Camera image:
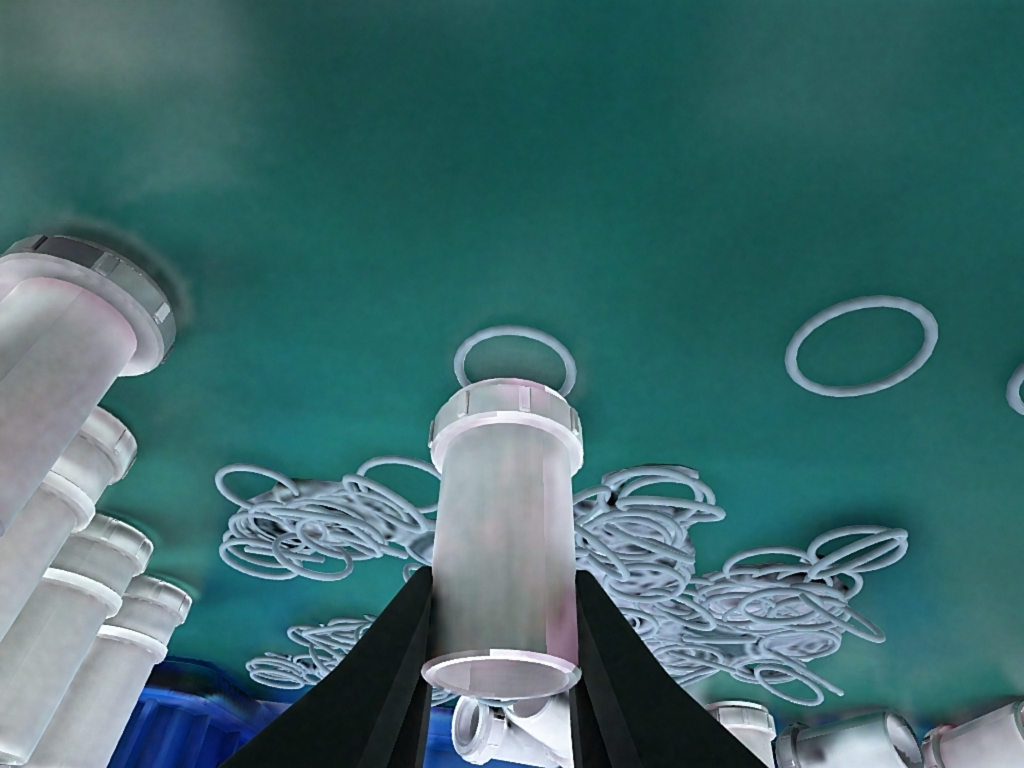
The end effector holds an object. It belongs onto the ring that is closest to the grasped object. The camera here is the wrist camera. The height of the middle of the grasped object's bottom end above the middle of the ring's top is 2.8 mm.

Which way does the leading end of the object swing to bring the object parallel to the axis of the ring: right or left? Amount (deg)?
Right, 5°
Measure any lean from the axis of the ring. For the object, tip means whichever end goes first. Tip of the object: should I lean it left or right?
Right.
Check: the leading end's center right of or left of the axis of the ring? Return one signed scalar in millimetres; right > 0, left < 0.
0
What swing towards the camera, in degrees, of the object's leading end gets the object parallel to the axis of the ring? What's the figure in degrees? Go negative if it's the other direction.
-1
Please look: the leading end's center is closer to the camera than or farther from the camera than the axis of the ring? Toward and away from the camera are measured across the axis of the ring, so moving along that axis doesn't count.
Farther
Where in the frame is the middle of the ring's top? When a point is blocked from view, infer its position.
(514, 374)
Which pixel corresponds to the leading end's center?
(507, 417)
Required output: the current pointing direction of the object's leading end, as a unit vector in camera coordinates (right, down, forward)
[0.02, -0.76, 0.65]
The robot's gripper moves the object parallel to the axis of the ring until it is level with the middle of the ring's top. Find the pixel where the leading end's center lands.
(509, 407)
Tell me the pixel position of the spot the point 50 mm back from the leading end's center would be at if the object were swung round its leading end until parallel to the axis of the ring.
(474, 672)
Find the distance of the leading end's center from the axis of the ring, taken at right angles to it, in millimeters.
10 mm
